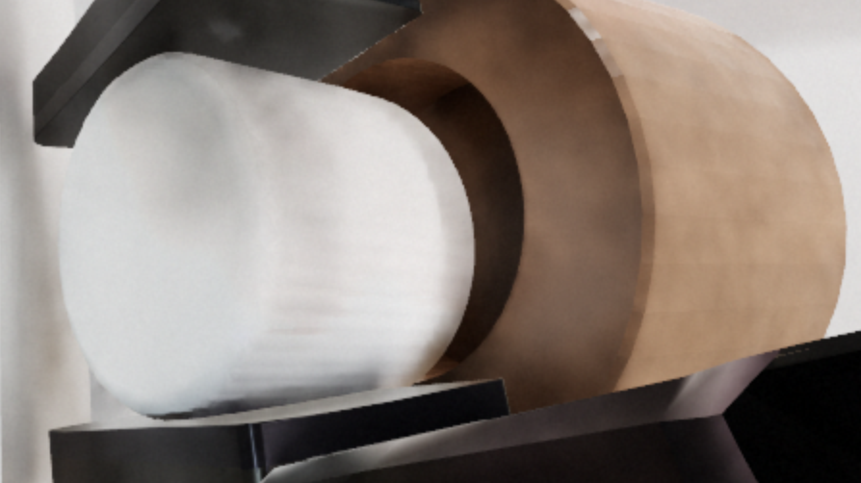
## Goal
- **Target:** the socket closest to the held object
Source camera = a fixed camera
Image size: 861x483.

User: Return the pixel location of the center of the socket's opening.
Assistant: [380, 218]

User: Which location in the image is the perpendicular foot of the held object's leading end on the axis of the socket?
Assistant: [353, 217]

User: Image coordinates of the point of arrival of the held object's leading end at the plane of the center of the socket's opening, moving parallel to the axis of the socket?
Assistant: [360, 245]

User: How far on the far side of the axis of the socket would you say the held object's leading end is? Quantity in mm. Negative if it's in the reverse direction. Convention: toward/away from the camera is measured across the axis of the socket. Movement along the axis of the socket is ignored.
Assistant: 3.0

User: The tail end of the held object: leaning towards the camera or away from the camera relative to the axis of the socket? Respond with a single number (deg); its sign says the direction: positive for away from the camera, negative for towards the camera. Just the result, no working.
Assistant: -8

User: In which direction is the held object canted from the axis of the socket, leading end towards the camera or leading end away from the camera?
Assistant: away
